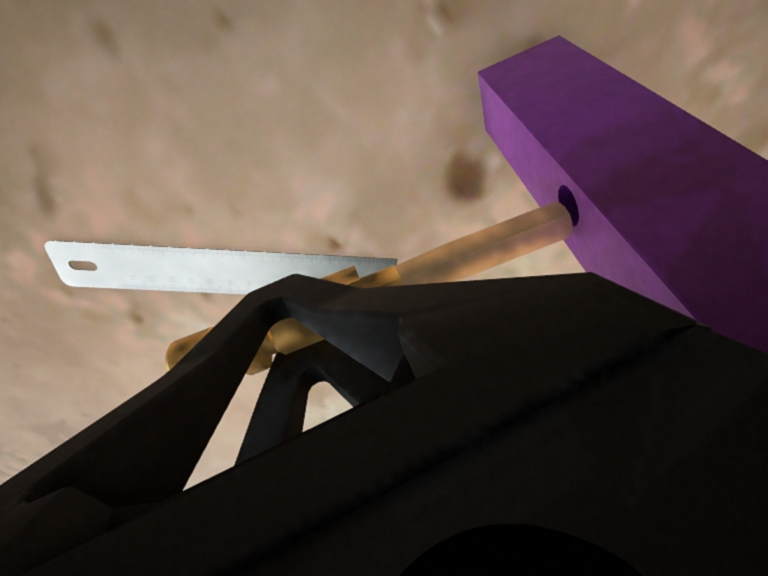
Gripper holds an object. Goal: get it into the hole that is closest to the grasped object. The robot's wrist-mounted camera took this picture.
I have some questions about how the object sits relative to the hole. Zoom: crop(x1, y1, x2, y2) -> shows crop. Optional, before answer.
crop(410, 110, 620, 320)
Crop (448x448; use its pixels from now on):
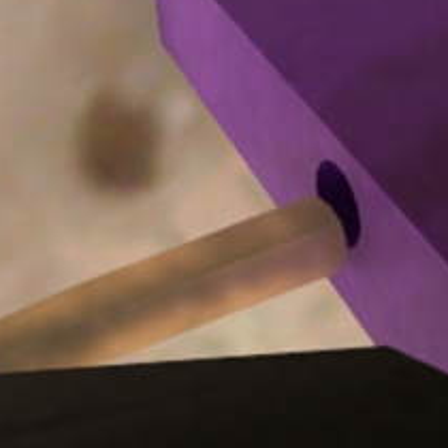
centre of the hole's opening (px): [337, 205]
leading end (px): [317, 236]
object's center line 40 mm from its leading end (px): [33, 346]
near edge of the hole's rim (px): [355, 197]
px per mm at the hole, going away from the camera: 3.1
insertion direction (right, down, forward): [0.93, -0.32, -0.19]
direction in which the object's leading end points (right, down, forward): [0.93, -0.36, 0.06]
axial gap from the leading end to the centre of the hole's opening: 3.4 mm
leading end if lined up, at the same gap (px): [310, 214]
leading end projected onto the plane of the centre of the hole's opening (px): [344, 226]
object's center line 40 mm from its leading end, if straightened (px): [25, 337]

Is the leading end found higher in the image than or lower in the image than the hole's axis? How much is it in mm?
lower, 2.9 mm

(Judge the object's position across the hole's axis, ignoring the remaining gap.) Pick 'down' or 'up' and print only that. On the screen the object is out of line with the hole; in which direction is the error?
down

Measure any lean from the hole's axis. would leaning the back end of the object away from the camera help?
yes

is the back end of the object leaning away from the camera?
no
